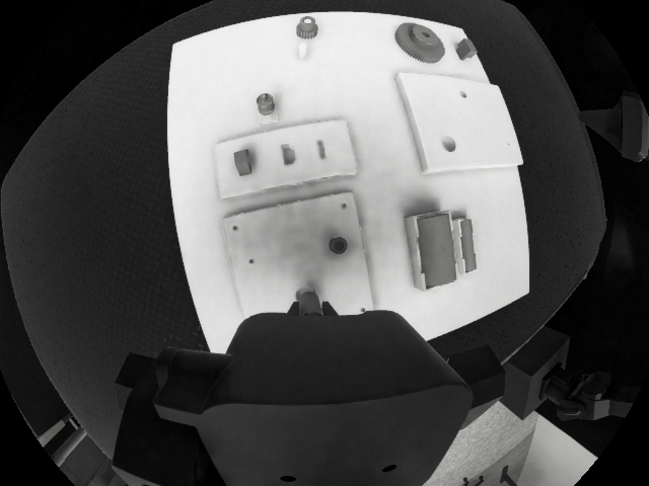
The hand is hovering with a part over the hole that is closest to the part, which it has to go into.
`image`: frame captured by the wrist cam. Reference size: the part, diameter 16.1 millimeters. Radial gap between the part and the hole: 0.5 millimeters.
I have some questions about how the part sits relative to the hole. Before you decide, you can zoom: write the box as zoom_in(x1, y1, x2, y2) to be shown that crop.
zoom_in(250, 260, 360, 370)
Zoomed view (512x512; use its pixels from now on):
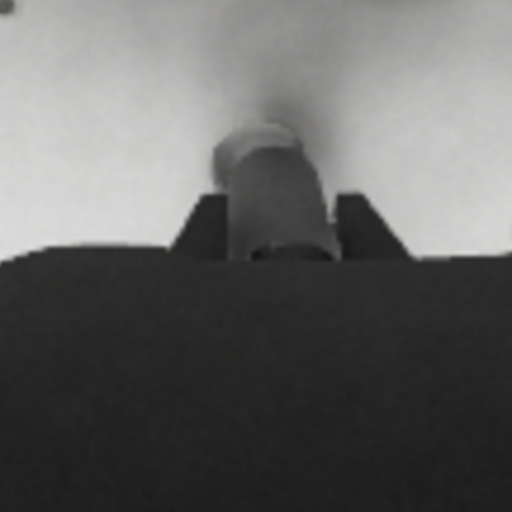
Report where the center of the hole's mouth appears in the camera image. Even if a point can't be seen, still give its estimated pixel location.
(259,169)
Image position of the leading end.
(274,189)
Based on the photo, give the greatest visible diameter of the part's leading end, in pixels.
92
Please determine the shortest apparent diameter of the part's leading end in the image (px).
87
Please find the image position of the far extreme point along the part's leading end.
(279,232)
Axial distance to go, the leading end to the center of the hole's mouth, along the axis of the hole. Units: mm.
Unclear at this size: roughly 0 to 7 mm. A closer look would settle it.
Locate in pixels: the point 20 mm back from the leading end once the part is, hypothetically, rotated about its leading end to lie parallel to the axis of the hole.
(279,226)
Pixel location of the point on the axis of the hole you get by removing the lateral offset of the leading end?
(260,174)
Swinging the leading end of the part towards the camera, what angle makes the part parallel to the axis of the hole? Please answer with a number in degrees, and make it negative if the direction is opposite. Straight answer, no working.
-0.3
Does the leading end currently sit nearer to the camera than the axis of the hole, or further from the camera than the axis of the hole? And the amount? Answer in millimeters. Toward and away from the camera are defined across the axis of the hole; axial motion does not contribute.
3.0 mm further
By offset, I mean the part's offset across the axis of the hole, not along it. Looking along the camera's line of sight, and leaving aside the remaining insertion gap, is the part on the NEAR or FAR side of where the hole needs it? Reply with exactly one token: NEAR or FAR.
FAR
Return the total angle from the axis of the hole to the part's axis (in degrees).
0.3
